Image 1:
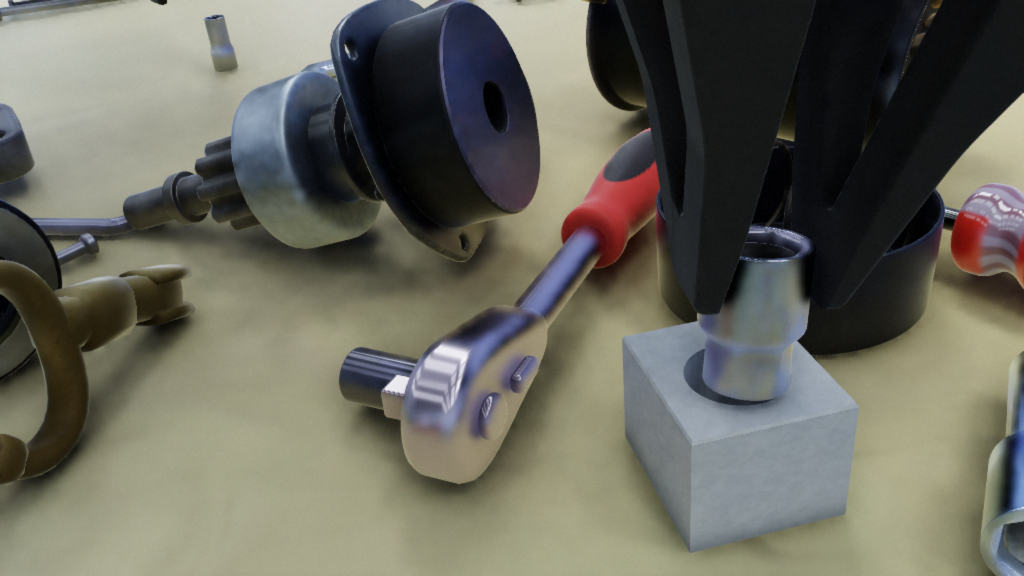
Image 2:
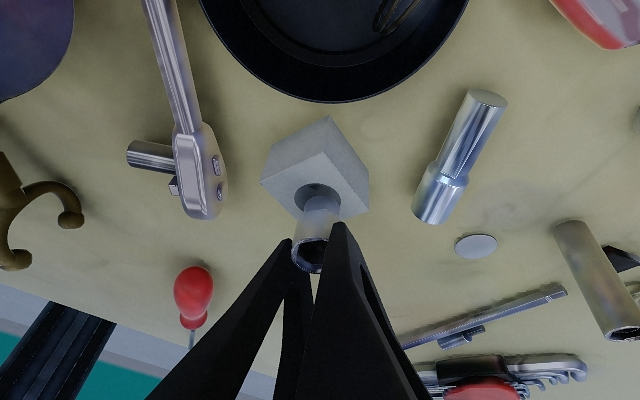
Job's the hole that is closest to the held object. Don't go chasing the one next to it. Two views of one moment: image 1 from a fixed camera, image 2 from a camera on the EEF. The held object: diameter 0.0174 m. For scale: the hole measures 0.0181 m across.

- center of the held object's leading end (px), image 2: (322, 210)
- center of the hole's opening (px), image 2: (317, 200)
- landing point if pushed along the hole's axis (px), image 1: (745, 387)
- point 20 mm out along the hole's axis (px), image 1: (741, 272)
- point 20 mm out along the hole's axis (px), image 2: (311, 242)
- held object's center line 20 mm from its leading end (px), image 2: (317, 246)
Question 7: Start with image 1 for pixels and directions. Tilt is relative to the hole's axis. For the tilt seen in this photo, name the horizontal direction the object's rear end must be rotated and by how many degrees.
Left, 2°
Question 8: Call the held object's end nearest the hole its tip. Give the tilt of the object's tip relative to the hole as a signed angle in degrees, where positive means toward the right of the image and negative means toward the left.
-2°
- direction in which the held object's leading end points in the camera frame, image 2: [0.08, -0.59, 0.80]
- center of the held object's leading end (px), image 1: (745, 380)
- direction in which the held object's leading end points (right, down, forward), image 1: [0.01, 0.93, 0.37]
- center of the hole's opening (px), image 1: (736, 373)
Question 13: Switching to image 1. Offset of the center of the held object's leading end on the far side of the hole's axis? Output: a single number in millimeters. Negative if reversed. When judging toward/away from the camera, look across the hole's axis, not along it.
-3.9
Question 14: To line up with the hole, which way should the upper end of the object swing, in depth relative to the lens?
Toward the lens
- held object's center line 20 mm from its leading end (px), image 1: (755, 269)
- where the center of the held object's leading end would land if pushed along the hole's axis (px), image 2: (322, 207)
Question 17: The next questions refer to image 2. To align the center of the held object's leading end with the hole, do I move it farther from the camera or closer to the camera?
closer
